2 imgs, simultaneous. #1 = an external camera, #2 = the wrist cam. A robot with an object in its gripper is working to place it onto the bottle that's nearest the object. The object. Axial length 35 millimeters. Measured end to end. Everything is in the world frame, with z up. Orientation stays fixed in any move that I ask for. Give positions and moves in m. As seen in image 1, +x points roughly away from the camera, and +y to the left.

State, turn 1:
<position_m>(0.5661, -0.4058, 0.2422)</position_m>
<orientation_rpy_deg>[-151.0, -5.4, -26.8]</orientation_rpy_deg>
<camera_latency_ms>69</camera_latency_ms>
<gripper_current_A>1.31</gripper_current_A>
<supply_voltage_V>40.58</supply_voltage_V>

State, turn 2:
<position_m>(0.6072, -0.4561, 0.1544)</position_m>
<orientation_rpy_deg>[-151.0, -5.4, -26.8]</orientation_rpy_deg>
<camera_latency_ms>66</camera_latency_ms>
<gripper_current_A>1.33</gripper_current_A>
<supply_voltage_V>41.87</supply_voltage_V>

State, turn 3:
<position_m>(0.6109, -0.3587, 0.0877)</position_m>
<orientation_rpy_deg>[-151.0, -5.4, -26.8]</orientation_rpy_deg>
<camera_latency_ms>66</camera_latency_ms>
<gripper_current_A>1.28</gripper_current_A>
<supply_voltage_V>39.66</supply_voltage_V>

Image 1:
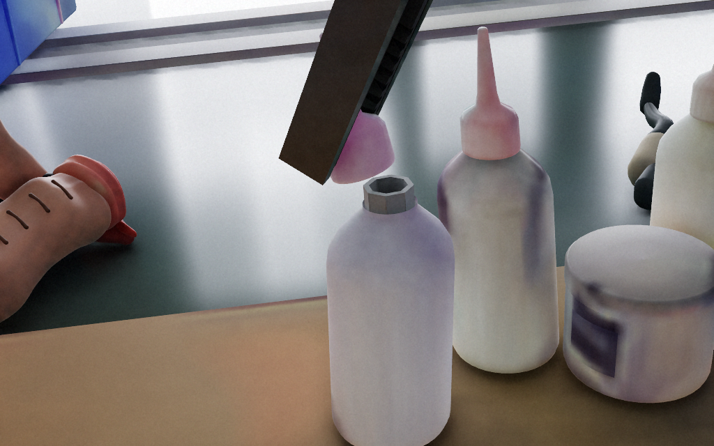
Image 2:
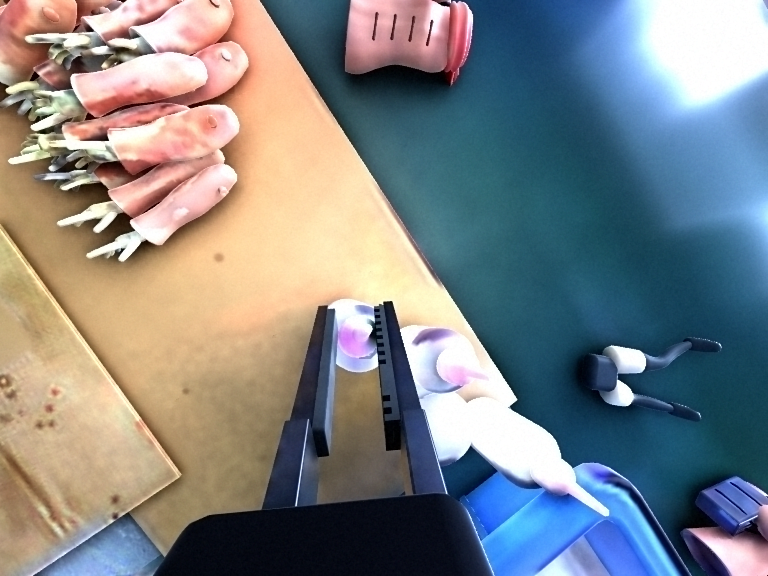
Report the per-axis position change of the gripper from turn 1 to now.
(0.0448, 0.0471, -0.1545)
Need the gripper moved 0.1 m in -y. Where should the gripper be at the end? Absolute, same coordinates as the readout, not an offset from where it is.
(0.6109, -0.4587, 0.0877)
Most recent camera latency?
66 ms
